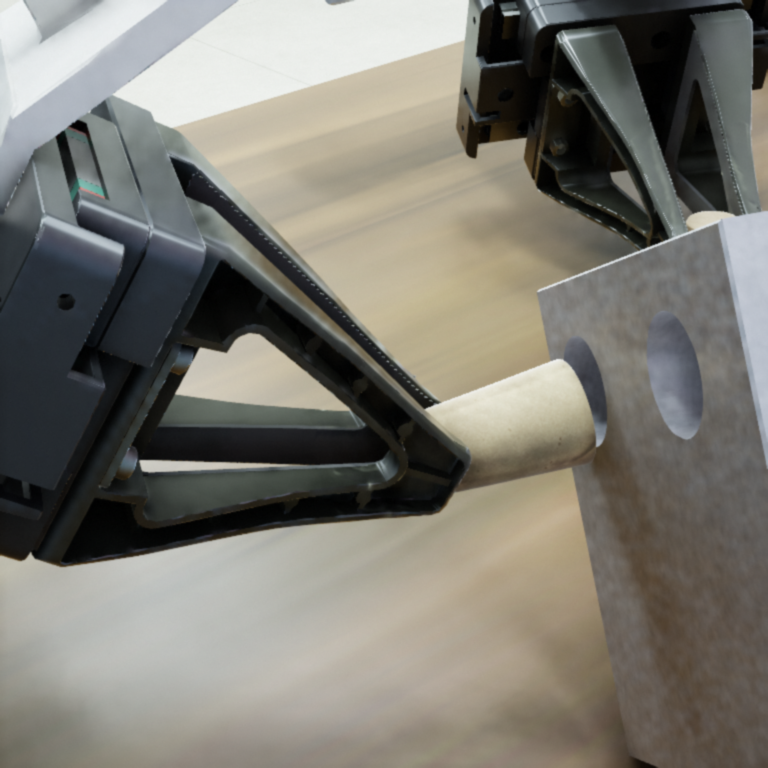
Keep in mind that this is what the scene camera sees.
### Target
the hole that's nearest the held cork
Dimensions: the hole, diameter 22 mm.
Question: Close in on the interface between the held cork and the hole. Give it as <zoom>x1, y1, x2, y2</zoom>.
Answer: <zoom>390, 220, 670, 500</zoom>
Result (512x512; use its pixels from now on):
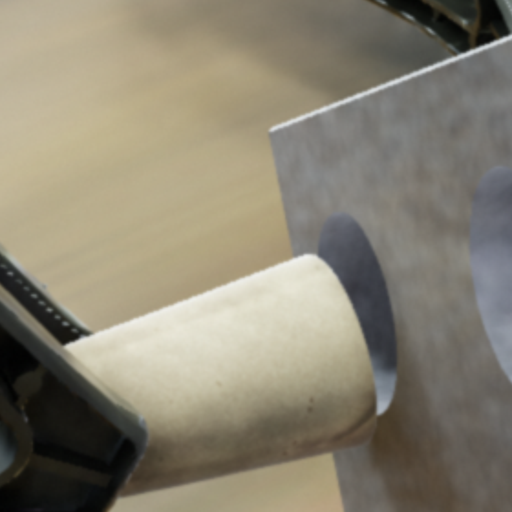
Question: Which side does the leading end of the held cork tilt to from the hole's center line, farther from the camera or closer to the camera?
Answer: closer
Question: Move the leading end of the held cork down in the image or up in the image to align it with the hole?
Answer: up
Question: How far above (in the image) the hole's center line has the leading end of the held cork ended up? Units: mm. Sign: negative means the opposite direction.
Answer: -3.3
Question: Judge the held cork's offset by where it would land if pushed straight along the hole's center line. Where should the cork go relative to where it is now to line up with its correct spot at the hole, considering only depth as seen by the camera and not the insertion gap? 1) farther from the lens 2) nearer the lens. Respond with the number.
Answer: 1
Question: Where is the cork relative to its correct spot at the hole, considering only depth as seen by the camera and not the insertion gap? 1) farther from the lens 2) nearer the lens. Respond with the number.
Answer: 2
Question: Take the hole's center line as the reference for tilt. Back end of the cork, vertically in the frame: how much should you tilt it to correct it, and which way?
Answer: 5°, up
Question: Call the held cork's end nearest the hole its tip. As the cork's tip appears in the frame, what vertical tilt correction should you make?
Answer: Tip tilted down
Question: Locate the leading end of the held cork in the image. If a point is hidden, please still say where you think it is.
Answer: (337, 349)
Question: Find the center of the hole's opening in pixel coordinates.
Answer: (355, 313)
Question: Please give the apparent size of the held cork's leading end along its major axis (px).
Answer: 199
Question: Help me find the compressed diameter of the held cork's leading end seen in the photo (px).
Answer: 59
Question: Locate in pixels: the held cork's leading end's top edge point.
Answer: (308, 252)
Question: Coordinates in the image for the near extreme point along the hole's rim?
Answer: (391, 305)
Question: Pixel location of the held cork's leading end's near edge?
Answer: (367, 343)
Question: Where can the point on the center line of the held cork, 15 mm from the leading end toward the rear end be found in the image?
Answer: (205, 388)
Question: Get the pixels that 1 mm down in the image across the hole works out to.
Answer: 9.4
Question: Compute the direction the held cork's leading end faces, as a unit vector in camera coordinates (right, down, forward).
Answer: [0.94, -0.27, 0.20]
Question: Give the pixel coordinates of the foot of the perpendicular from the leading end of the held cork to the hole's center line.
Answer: (324, 319)
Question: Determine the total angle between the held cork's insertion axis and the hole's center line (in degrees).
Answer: 5
